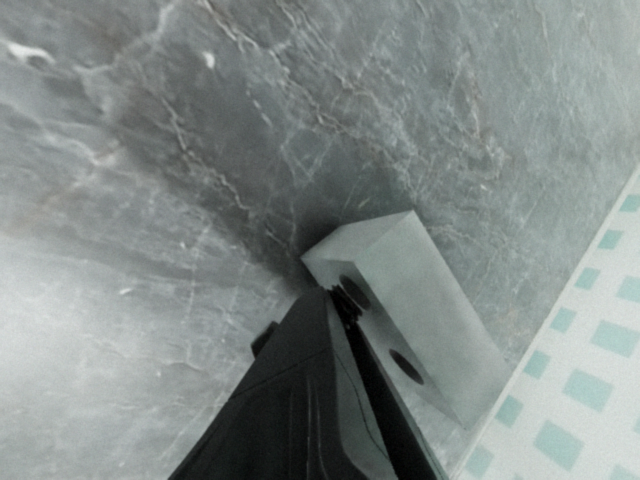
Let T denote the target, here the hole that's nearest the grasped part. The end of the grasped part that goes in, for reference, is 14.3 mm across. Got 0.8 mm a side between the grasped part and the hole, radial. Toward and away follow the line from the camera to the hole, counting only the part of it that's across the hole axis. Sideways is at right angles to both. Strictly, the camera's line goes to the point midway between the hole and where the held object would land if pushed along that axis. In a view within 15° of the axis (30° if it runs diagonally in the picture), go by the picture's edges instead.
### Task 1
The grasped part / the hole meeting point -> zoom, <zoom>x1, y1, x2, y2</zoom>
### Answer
<zoom>300, 230, 400, 330</zoom>
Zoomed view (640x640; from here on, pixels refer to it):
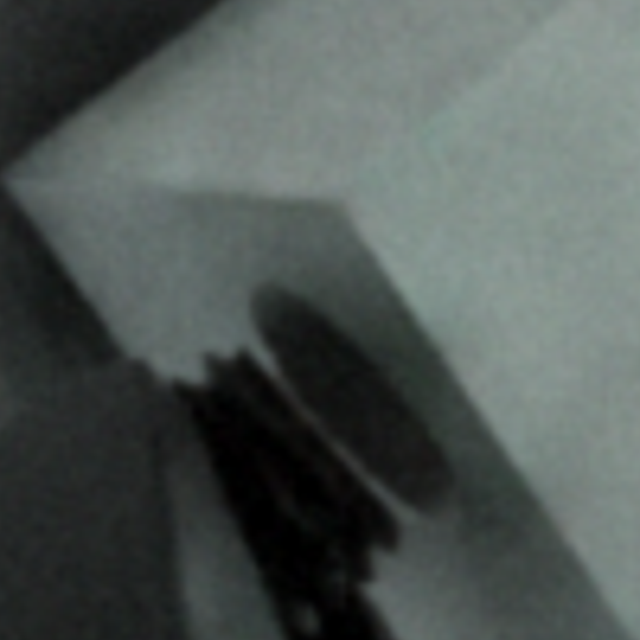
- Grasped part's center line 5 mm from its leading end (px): (252, 501)
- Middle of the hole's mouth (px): (350, 402)
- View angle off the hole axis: 74.2 deg
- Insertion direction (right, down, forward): [0.76, -0.58, 0.29]
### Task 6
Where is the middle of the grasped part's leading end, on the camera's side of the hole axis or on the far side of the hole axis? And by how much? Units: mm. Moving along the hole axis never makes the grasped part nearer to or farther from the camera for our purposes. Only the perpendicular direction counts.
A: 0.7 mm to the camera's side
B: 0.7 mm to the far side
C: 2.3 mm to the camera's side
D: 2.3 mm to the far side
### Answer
C
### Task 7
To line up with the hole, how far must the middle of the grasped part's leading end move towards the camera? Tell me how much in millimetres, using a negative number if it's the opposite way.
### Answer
-2.3
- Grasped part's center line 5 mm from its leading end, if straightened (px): (252, 499)
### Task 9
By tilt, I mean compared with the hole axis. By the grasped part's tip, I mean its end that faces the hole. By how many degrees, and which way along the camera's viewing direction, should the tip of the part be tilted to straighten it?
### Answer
15.2° away from the camera
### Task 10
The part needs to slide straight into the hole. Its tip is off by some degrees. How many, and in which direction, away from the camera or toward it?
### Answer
15.2 degrees, toward the camera.
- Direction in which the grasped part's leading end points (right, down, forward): [0.75, -0.66, 0.04]
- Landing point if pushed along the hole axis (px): (364, 400)
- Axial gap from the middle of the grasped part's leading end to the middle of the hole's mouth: 2.8 mm
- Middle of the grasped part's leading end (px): (324, 435)
